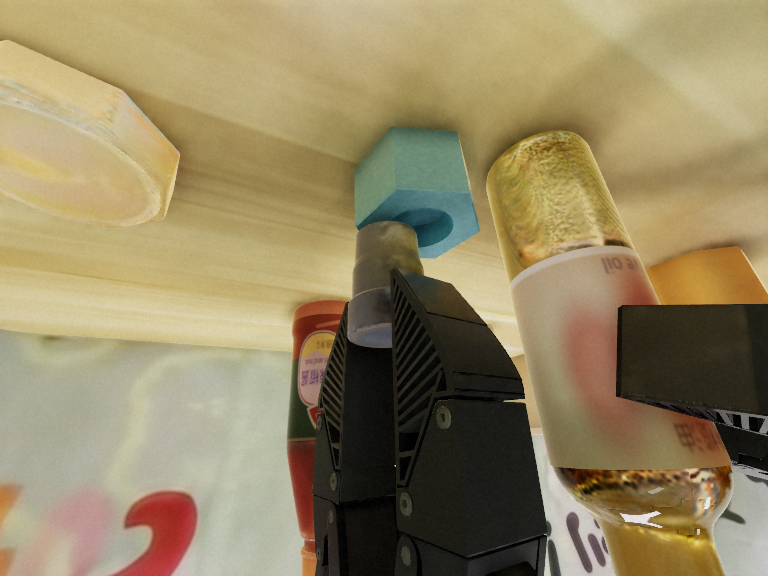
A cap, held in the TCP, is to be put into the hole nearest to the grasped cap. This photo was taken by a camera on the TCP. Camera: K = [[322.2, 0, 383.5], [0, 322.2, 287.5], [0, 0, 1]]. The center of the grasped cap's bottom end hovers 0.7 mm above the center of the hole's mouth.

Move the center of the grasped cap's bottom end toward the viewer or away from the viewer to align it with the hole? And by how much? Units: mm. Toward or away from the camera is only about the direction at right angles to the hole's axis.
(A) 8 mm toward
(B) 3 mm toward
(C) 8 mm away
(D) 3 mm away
B

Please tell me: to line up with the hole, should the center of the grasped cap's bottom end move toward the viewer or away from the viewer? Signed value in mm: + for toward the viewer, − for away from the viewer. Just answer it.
+3

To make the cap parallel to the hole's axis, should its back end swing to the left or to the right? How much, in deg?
0°

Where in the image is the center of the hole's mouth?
[419, 229]

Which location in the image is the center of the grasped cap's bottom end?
[385, 238]

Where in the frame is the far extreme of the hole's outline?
[419, 247]

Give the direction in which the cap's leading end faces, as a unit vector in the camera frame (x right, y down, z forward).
[-0.05, -0.91, 0.41]

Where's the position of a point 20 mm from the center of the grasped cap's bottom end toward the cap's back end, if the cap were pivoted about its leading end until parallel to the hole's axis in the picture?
[388, 279]

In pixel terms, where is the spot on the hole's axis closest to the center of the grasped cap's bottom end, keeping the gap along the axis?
[419, 230]

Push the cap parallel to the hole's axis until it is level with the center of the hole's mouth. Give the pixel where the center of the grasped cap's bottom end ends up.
[385, 237]
